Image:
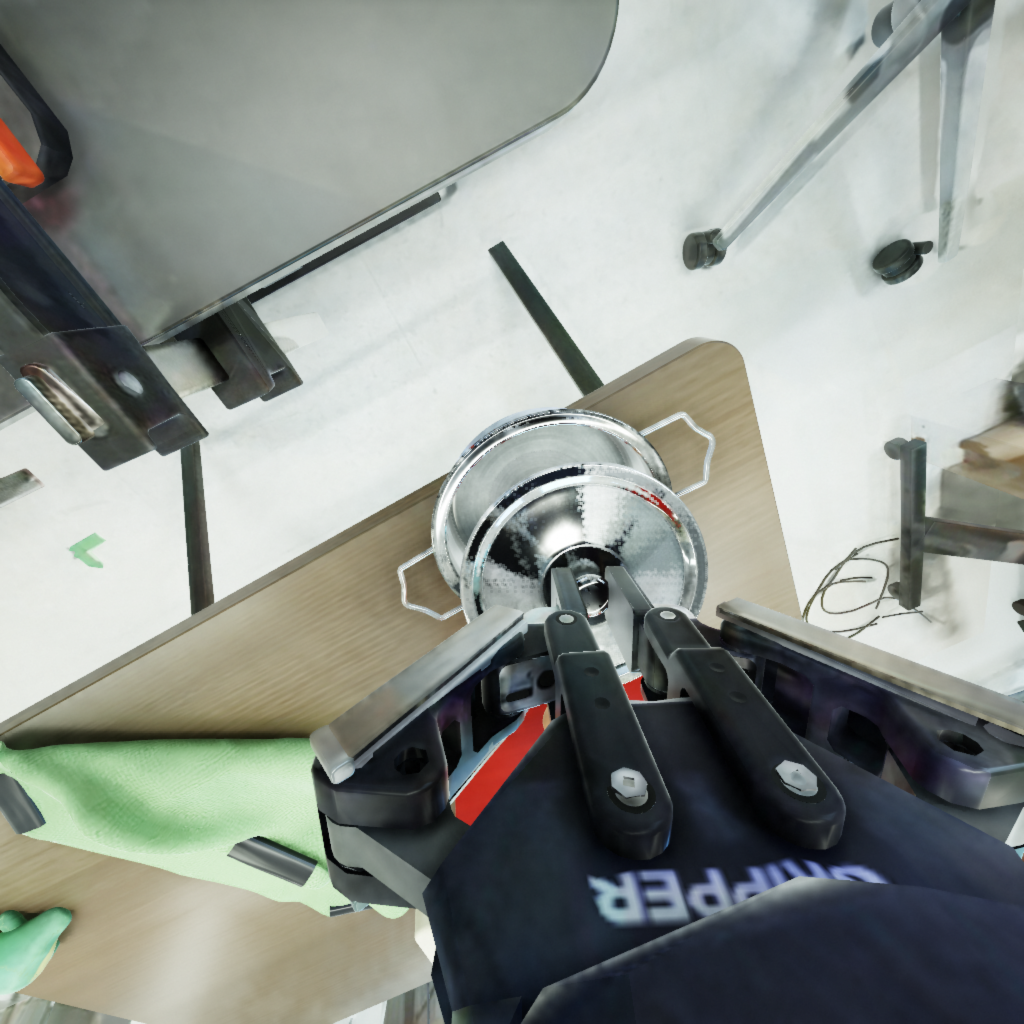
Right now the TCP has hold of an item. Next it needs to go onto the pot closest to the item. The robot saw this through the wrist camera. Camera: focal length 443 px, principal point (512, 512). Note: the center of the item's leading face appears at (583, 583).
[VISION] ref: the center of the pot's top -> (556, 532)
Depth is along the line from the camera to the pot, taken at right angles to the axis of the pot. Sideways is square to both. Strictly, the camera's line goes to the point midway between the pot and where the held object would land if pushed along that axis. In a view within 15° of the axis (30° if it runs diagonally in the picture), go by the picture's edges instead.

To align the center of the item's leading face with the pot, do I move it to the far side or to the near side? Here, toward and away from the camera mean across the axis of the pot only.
Near side

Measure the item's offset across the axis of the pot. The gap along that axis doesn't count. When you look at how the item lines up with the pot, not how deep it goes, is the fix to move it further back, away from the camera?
No

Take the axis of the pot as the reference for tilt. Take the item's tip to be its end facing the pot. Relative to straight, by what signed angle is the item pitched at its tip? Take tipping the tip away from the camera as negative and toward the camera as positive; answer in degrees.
-13.8°

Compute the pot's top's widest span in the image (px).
251

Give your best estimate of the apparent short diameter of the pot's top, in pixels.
211

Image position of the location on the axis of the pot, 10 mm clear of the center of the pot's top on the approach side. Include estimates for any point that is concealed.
(562, 545)

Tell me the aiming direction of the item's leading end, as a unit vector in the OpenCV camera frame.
[-0.04, -0.27, 0.96]

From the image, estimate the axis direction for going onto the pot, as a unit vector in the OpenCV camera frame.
[-0.15, -0.46, 0.87]

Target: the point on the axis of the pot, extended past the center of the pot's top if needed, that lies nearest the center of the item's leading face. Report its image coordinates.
(565, 551)
